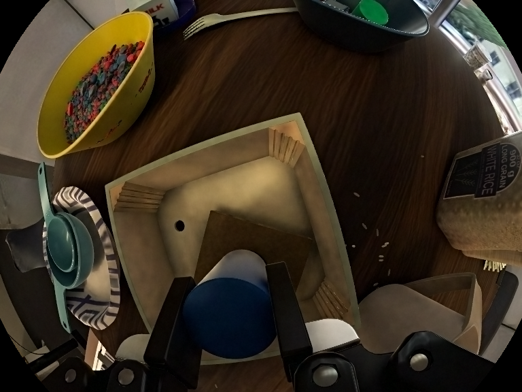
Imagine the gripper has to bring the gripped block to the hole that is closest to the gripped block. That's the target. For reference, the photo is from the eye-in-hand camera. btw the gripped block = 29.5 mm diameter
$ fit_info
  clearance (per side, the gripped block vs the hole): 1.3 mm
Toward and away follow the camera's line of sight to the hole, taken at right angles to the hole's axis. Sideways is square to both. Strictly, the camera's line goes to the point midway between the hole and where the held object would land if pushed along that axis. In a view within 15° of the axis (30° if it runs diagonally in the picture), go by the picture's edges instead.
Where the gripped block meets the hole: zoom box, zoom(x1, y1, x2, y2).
zoom(140, 200, 310, 370)
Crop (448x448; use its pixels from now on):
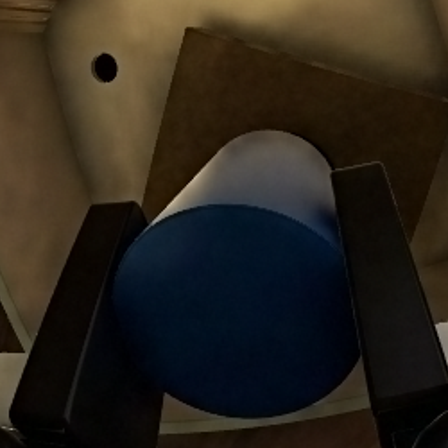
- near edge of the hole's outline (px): [300, 135]
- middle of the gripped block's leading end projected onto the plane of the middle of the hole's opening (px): [282, 166]
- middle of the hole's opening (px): [278, 188]

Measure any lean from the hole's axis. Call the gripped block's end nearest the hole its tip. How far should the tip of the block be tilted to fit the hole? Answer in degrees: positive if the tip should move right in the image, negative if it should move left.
+3°

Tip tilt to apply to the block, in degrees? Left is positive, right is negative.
-3°
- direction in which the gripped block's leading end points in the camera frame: [-0.03, 0.13, 0.99]
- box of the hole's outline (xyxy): [220, 130, 338, 242]

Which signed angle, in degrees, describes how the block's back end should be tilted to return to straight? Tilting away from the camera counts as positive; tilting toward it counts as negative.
+4°
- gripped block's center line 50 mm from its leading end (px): [245, 290]
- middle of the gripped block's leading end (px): [269, 194]

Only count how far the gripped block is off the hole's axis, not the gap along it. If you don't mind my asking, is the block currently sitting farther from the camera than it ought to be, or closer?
closer

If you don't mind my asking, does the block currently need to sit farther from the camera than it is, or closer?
farther
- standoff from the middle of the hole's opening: 25.0 mm
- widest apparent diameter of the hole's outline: 119 px
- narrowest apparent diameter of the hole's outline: 110 px
